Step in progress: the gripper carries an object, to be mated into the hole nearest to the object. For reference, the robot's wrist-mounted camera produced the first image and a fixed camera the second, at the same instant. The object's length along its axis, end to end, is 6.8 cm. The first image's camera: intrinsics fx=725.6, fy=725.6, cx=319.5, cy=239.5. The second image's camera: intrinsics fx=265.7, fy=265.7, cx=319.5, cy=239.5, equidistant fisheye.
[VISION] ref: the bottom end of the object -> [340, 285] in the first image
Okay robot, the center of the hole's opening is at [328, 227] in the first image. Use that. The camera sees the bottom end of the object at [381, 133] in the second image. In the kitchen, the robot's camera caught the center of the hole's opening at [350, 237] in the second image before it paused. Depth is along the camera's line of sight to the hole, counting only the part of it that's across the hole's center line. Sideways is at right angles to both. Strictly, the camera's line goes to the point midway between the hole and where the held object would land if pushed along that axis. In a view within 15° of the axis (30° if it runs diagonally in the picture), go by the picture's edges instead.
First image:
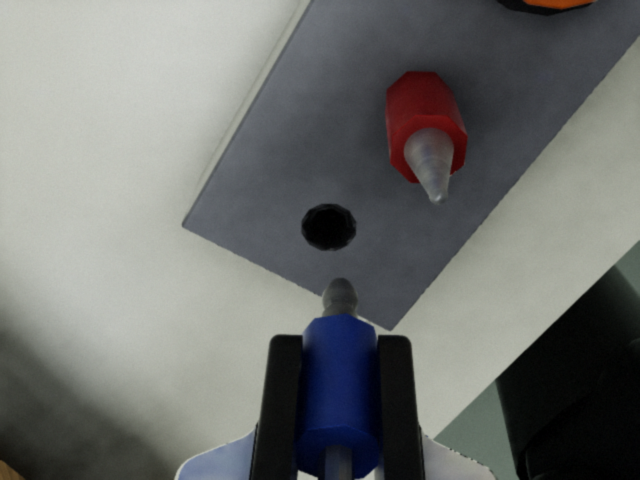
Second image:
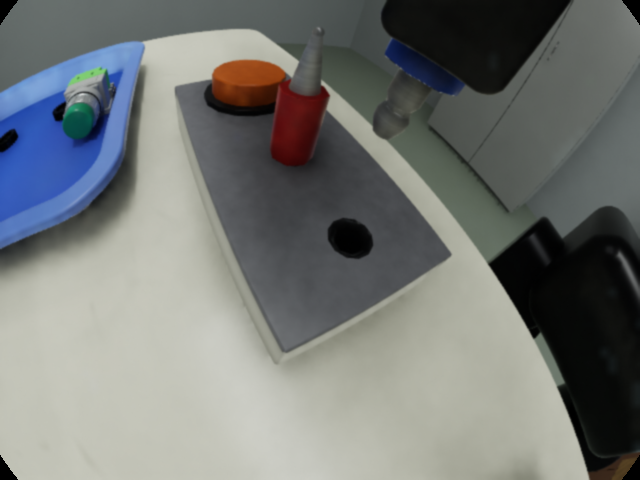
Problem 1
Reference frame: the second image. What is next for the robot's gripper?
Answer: Swing the object's back end 6 degrees to the left, pivoting on its leading end. Move the object 5.5 mm to the right and 3.8 mm nearer to the camera. Then slide it straight in.

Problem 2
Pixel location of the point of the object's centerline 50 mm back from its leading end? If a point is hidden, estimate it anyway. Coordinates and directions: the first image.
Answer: [336, 474]

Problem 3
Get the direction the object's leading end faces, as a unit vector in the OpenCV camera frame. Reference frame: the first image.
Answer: [0.04, -0.61, 0.79]

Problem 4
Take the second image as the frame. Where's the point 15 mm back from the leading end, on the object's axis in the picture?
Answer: [413, 82]

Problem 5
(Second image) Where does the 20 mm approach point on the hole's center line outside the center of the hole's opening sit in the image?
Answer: [375, 195]

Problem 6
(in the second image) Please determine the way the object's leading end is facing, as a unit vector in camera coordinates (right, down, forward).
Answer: [-0.31, 0.48, 0.82]

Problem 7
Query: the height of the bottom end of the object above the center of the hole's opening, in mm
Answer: 35.0 mm

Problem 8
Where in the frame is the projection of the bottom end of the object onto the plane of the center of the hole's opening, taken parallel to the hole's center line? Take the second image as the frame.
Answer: [339, 221]

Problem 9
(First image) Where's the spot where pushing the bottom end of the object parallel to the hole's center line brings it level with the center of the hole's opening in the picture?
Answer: [341, 209]

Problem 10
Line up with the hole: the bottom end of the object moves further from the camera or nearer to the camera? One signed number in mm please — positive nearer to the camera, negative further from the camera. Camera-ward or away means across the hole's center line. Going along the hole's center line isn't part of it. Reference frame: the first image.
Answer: -5.8

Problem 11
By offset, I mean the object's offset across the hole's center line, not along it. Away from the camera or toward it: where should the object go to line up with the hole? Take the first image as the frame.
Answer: Away from it
